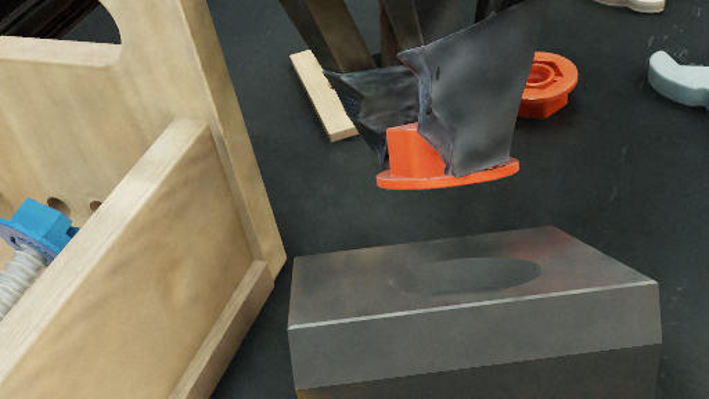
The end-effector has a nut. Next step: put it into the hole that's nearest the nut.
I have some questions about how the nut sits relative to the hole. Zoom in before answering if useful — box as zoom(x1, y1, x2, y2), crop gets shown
zoom(300, 40, 640, 380)
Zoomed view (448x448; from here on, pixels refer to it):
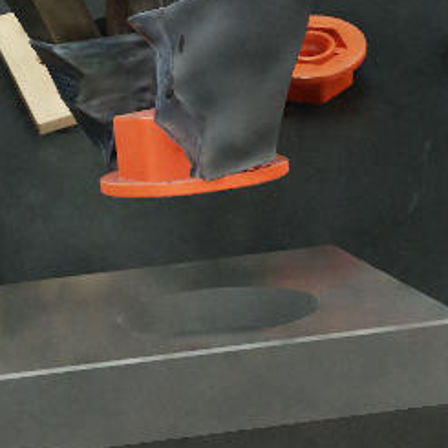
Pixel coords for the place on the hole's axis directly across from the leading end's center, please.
(205, 180)
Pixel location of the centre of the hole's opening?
(217, 309)
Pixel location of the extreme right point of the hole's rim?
(319, 300)
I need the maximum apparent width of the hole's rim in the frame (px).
202 px
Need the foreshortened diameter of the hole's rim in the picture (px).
47 px
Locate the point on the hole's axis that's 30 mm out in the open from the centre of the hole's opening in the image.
(202, 151)
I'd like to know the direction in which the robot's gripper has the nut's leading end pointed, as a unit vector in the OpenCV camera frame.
[0.13, 0.98, 0.14]
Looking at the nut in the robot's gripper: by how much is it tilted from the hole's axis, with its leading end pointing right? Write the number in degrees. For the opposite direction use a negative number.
1
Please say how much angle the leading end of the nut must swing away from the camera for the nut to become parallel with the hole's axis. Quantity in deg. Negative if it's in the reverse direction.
-1
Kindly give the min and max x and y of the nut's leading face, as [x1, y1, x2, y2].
[101, 167, 288, 199]
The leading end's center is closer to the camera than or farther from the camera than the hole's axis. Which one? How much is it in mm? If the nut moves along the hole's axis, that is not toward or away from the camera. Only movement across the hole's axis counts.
Closer, 1.4 mm
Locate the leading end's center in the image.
(194, 182)
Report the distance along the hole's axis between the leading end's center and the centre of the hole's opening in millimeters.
24.5 mm
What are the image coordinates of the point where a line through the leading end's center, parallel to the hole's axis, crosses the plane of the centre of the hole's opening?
(207, 312)
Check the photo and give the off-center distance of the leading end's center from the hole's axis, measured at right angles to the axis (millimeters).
2.4 mm
